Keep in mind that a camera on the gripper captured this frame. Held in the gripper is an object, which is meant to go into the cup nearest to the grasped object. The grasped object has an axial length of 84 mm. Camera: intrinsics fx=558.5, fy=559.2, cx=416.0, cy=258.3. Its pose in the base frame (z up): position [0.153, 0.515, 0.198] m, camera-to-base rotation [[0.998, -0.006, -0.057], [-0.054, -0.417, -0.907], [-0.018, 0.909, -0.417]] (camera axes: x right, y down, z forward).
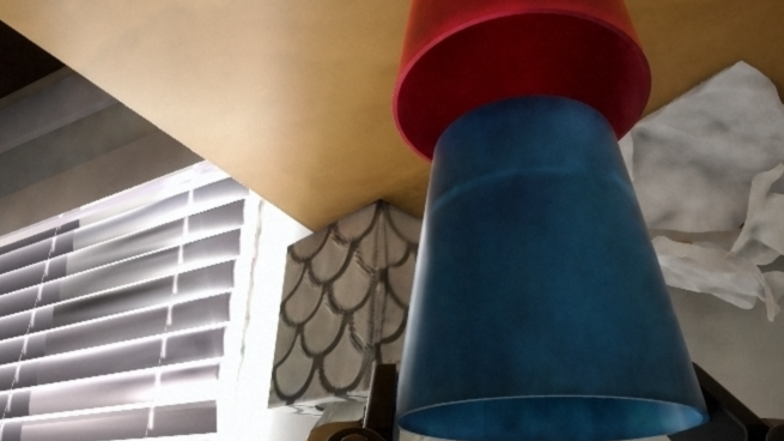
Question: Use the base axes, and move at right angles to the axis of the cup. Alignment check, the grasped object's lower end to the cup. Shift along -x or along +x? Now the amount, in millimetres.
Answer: -x, 2 mm
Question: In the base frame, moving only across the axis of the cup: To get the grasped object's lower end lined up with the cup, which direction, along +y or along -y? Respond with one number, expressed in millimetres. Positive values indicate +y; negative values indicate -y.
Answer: 11
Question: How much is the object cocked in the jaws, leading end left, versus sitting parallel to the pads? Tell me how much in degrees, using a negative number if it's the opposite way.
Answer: -1
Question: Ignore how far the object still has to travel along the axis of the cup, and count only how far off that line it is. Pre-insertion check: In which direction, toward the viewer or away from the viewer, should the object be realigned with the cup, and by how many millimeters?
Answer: Toward the viewer, 11 mm
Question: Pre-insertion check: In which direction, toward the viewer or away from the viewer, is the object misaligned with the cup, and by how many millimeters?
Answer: Away from the viewer, 11 mm
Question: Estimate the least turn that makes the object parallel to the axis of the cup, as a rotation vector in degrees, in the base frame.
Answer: [1, 0, 0]
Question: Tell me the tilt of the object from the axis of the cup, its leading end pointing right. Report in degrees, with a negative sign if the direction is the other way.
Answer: 0
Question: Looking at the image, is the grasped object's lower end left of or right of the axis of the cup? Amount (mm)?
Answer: right, 1 mm
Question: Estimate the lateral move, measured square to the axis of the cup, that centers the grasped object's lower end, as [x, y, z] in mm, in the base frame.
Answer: [-2.3, 11.3, 0.0]
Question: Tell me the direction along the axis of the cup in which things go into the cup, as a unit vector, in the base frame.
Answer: [0.00, 0.00, -1.00]
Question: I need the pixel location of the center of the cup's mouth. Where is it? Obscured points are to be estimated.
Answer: (517, 111)
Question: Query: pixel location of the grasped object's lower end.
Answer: (522, 155)
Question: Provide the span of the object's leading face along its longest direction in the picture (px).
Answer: 184 px
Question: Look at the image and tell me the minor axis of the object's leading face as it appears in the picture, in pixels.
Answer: 106 px
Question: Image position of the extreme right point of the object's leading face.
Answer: (615, 144)
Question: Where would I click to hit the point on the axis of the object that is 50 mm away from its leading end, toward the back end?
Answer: (533, 302)
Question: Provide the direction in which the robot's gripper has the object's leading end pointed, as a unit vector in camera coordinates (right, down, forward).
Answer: [0.02, -0.90, 0.43]
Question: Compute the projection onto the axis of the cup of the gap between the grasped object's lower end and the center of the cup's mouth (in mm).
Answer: 8 mm
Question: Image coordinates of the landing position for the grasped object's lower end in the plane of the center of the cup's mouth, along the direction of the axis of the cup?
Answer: (520, 133)
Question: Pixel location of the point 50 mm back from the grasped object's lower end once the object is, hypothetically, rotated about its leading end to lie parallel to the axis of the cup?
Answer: (533, 303)
